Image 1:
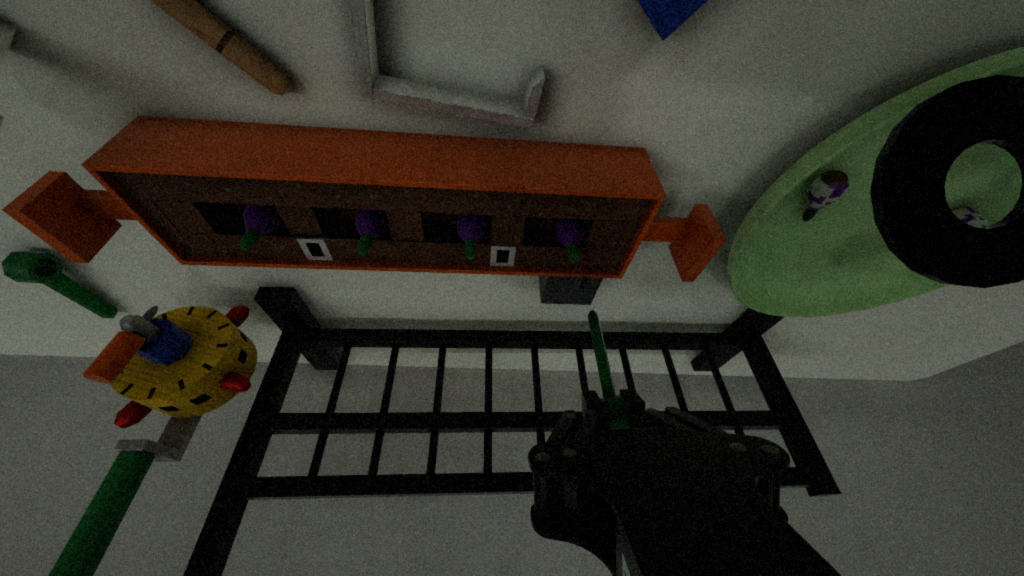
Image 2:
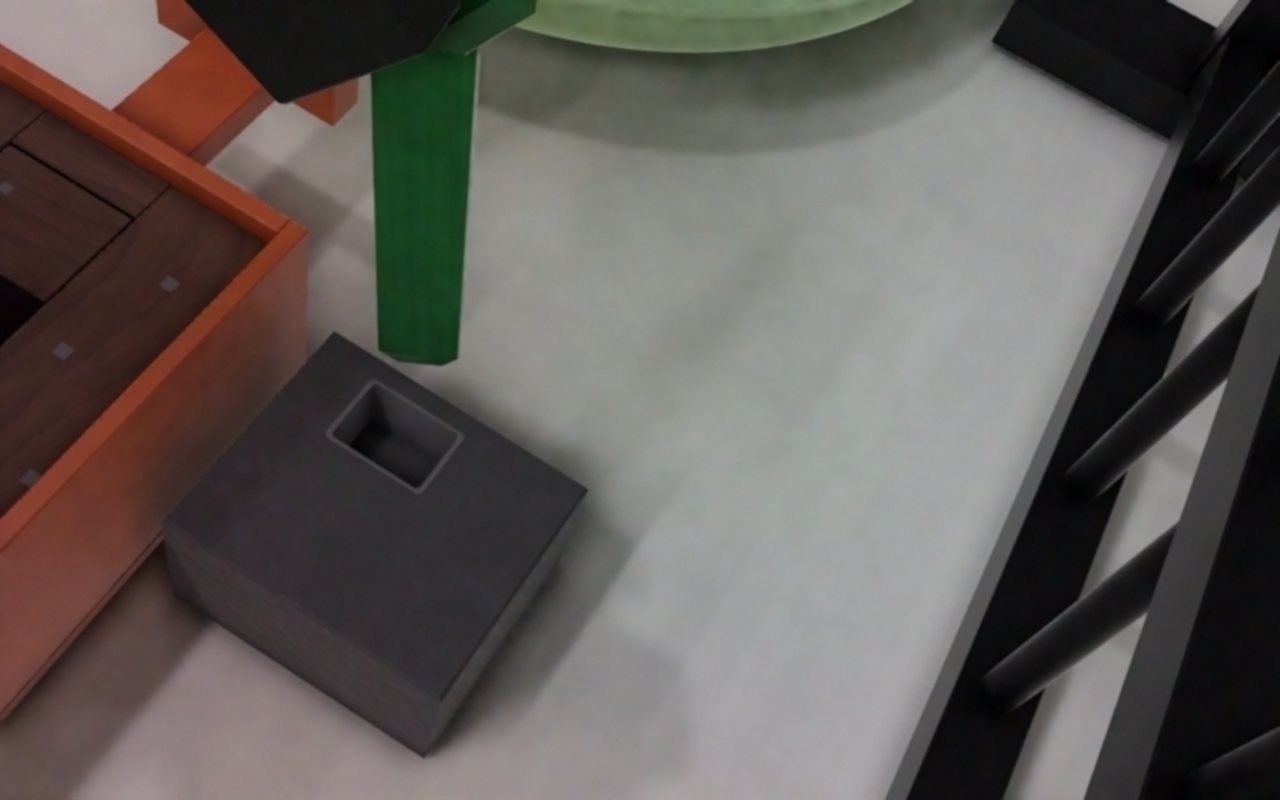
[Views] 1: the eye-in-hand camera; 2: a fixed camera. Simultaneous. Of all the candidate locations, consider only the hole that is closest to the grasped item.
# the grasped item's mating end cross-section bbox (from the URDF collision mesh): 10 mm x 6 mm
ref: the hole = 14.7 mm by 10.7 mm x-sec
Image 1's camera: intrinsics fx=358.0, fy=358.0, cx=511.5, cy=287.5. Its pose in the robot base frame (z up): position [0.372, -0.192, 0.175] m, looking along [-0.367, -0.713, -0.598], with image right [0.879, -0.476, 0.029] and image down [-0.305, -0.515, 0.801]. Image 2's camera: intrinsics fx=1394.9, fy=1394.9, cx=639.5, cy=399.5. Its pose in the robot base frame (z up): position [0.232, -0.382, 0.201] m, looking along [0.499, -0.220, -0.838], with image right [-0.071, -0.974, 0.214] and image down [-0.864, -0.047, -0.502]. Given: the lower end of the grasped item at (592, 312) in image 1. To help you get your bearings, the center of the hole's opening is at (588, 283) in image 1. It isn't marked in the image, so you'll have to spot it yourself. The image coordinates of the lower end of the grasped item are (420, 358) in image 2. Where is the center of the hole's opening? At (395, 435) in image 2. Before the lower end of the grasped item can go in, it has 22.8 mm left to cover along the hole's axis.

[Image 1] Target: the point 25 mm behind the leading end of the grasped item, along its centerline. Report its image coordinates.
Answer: (599, 345)

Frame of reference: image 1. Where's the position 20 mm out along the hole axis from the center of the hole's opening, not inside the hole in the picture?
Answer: (592, 307)

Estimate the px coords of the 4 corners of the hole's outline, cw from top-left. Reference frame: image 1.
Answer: (583, 276), (598, 276), (592, 289), (577, 289)

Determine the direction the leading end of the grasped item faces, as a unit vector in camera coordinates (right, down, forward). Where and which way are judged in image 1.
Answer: [-0.02, -0.75, 0.66]

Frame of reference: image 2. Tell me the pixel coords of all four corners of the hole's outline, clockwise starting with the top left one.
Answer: (374, 382), (459, 435), (417, 489), (329, 434)

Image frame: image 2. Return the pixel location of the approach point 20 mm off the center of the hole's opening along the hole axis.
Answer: (406, 361)

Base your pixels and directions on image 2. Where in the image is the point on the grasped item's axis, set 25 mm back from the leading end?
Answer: (423, 235)

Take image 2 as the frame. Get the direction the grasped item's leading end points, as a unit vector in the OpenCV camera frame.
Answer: [-0.14, 0.53, 0.84]

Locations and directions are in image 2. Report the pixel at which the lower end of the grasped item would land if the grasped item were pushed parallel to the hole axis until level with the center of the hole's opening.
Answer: (407, 443)

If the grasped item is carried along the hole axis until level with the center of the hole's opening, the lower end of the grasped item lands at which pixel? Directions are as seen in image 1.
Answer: (587, 284)

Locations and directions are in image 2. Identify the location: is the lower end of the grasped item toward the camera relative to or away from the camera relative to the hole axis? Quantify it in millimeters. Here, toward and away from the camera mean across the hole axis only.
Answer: Toward, 1.0 mm

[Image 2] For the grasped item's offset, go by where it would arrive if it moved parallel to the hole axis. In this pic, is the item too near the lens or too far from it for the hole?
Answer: Too near

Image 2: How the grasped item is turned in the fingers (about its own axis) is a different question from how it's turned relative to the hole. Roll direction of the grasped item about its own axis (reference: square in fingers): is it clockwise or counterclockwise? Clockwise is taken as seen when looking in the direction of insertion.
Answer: Counterclockwise

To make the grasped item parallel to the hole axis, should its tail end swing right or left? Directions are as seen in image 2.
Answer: Right

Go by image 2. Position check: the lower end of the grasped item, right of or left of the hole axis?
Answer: Right

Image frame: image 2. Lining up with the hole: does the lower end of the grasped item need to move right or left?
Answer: Left

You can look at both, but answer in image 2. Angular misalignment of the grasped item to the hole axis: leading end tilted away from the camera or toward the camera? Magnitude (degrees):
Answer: Toward, 1.0°

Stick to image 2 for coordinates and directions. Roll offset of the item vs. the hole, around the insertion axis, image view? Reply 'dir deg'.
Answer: ccw 27.5

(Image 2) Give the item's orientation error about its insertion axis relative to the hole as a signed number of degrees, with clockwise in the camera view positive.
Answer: -27.5°

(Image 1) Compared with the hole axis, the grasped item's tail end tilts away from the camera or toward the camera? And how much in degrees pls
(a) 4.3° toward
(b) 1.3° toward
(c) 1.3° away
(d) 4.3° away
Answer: a
